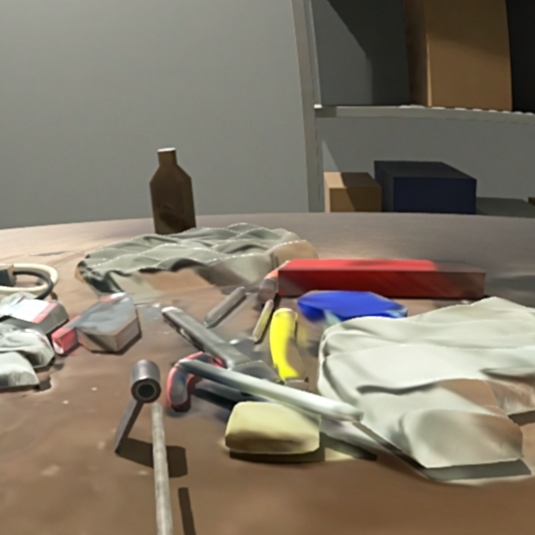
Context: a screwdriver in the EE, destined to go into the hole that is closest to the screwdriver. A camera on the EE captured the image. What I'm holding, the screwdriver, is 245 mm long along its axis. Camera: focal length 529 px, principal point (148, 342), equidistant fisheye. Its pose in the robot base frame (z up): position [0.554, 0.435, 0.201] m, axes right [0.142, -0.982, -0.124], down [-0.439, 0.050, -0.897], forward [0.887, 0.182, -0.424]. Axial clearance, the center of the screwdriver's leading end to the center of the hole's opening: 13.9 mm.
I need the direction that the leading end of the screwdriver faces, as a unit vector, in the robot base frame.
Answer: [0.98, 0.17, -0.12]
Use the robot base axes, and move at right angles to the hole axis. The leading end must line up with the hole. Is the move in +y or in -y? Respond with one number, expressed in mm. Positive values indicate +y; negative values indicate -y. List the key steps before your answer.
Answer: Move right ≈ -4.7 mm, along [0.17, -0.98, -0.07]
Move away from the camera ≈ -1.6 mm, along [-0.01, 0.07, -1.00]
y: -4.7 × -0.98 + -1.6 × 0.07 = 4.5 mm
So: +4.5
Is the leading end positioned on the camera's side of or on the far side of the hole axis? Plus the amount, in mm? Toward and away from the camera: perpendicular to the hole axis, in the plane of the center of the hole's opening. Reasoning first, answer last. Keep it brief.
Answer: Leading end at (156, 407), hole at (146, 390)
Gap along the axis ≈ 13.9 mm
Pushed straight in, it lands at (155, 393)
Its miss has a component of 2.8 px away from the camera
Scale that way ≈ 1.68 px/mm
Offset = 2.8 / 1.68 = 1.7 mm
So: far side, 1.7 mm
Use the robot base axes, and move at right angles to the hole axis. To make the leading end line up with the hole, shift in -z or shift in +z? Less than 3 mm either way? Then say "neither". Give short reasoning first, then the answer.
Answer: Move right ≈ -4.7 mm, along [0.17, -0.98, -0.07]
Move away from the camera ≈ -1.6 mm, along [-0.01, 0.07, -1.00]
z: -4.7 × -0.07 + -1.6 × -1.0 = 1.9 mm
So: neither
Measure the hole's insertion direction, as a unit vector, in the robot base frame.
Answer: [0.99, 0.17, 0.00]
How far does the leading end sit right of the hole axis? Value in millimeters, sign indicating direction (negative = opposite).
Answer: +4.7
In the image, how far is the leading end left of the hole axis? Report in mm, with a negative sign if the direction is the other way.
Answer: -4.7
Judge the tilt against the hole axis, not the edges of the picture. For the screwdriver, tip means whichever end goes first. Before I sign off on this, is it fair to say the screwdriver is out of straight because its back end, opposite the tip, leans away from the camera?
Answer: No
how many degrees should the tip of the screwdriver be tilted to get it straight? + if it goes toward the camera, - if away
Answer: +7°
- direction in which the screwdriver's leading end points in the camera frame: [-0.01, -0.31, 0.95]
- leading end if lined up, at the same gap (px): (146, 405)
